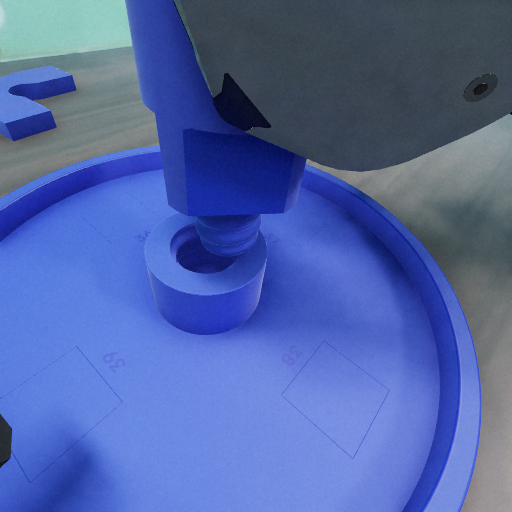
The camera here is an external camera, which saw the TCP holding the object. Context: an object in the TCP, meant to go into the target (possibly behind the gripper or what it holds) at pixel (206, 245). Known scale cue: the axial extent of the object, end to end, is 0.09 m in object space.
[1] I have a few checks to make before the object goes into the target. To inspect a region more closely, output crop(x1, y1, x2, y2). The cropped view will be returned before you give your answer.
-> crop(80, 80, 290, 290)
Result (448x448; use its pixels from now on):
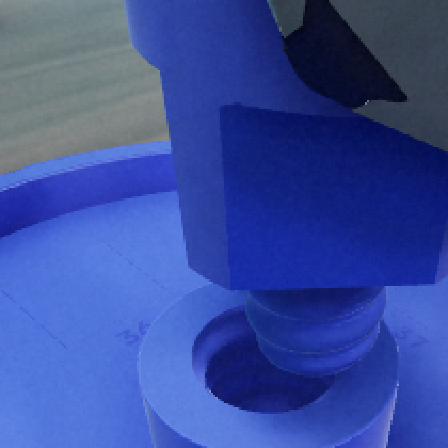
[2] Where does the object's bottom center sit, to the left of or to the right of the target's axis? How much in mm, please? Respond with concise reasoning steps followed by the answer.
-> Bottom at (312, 344), target at (270, 353)
Gap along the axis ≈ 1.7 mm
Pushed straight in, it lands at (312, 351)
Its miss has a component of 41.3 px to the right
Scale that way ≈ 5.97 px/mm
Offset = 41.3 / 5.97 = 6.9 mm
Final answer: 6.9 mm right
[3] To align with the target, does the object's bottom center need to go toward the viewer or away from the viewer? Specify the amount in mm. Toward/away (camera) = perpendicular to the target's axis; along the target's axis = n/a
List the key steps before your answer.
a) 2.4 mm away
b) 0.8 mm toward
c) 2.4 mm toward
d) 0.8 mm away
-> Bottom at (312, 344), target at (270, 353)
Gap along the axis ≈ 1.7 mm
Pushed straight in, it lands at (312, 351)
Its miss has a component of 3.4 px away from the viewer
Scale that way ≈ 4.19 px/mm
Offset = 3.4 / 4.19 = 0.8 mm
Final answer: b
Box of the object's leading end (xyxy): [259, 309, 364, 382]
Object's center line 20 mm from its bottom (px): (315, 245)
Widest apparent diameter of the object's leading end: 105 px
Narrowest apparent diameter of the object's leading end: 72 px
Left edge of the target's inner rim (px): (191, 352)
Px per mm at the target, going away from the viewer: 4.2
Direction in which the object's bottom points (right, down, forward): [-0.09, 0.69, 0.72]
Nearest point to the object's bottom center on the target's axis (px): (270, 346)
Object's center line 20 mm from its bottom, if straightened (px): (317, 246)
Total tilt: 1°
